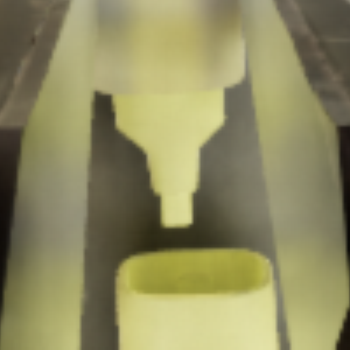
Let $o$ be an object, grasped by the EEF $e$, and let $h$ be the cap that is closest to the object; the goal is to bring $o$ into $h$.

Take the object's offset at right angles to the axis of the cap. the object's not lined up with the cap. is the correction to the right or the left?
to the right
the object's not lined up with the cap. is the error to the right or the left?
to the left
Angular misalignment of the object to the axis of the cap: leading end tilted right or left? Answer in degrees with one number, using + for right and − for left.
0
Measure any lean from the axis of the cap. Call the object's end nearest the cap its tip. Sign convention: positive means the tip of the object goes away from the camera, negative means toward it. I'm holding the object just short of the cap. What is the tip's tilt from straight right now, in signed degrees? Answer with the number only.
9
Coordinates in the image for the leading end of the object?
(177, 223)
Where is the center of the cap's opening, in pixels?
(194, 272)
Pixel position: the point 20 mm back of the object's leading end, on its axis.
(168, 90)
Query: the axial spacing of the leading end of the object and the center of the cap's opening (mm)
7.9 mm
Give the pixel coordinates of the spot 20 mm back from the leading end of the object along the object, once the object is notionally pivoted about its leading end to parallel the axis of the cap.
(169, 83)
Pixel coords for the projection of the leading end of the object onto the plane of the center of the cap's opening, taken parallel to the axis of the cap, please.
(180, 280)
